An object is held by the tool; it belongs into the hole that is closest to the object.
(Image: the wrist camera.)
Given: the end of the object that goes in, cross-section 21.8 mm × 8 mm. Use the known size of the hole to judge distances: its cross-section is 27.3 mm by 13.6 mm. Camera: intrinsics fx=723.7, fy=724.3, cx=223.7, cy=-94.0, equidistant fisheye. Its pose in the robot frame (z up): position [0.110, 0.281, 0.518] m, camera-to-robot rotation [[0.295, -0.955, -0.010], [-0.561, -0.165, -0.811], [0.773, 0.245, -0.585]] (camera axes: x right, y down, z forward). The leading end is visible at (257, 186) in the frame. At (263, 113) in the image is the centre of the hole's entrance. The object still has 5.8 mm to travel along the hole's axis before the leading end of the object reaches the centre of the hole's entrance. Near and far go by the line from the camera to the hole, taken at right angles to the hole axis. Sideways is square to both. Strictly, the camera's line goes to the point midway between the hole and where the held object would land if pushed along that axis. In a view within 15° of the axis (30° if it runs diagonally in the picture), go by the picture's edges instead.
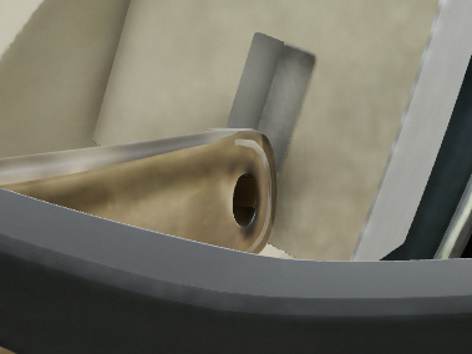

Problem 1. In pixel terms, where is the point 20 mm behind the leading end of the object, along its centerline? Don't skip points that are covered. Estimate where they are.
(199, 203)

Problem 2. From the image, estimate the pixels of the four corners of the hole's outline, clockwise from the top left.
(255, 30), (317, 55), (271, 195), (213, 165)

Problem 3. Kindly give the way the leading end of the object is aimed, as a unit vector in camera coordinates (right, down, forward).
[0.47, 0.21, 0.86]

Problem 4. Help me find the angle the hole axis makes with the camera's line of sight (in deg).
31

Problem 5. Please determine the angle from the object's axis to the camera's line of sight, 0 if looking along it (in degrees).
27

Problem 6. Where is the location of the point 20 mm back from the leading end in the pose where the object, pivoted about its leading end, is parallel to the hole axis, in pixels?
(188, 206)

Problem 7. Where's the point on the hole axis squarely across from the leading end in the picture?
(246, 115)

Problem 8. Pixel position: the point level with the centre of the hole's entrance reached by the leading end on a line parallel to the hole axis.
(274, 181)

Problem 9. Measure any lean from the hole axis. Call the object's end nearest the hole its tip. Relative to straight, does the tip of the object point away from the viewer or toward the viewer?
away

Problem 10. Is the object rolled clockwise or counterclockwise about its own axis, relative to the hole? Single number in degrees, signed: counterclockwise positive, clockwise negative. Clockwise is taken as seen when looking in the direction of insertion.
21

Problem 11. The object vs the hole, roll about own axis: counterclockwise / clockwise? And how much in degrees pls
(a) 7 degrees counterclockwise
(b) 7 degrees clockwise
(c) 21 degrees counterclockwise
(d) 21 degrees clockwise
c

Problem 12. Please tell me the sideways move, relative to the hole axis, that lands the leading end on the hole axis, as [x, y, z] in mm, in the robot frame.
[10.8, 0.0, -6.6]

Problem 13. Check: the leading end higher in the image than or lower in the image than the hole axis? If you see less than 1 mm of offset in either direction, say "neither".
lower

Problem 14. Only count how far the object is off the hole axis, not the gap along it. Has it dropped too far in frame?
Yes

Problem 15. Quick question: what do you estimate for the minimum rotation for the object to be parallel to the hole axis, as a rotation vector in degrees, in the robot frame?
[-5, 0, 4]

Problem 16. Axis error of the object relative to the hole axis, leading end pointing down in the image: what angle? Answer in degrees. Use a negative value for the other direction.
1

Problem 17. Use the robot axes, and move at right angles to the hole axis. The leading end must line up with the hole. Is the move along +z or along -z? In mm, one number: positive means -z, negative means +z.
6.6
